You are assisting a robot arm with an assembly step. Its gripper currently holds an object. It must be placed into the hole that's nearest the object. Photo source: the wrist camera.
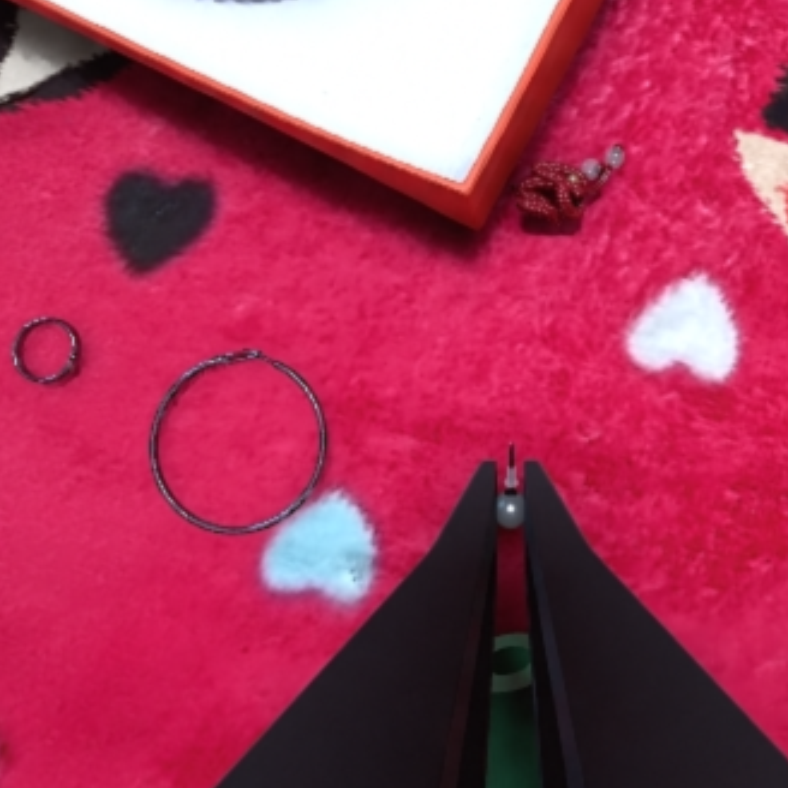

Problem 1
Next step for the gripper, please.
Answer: Swing the object's rear end 8 degrees left and 14 degrees away from the camera, pivoting on its leading end. Move the object 4.1 mm left. Then guide it straight in.
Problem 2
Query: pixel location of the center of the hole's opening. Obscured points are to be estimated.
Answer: [508, 659]
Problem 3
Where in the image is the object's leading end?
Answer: [510, 526]
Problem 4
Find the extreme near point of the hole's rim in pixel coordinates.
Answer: [510, 674]
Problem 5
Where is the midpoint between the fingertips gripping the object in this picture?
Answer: [510, 482]
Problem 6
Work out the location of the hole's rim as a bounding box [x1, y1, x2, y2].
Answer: [484, 646, 532, 675]
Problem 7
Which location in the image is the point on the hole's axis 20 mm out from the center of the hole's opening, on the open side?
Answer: [494, 558]
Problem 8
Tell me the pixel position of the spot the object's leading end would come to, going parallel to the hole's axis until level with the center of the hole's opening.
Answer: [528, 655]
